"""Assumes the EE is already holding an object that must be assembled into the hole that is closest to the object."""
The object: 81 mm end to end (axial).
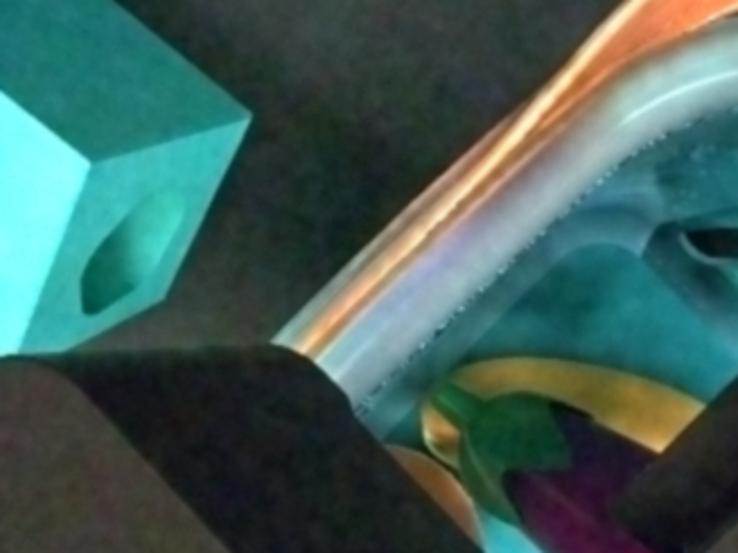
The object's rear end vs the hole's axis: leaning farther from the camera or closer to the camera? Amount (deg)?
1.0 degrees closer
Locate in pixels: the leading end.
(436, 390)
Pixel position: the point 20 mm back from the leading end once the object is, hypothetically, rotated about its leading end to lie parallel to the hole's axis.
(516, 454)
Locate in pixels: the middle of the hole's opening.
(132, 251)
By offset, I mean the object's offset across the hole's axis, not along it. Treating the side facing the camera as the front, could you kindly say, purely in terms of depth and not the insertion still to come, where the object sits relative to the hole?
In front of it
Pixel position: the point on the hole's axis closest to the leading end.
(389, 451)
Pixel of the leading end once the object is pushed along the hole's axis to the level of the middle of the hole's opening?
(178, 185)
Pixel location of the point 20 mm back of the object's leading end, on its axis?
(519, 450)
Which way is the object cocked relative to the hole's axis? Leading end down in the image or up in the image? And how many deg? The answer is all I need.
2.9 degrees down
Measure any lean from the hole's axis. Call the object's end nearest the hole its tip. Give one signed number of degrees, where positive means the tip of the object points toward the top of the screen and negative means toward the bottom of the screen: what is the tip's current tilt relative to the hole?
-2.9
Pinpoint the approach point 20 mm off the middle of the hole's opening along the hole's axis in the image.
(219, 319)
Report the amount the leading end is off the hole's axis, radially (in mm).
15.2
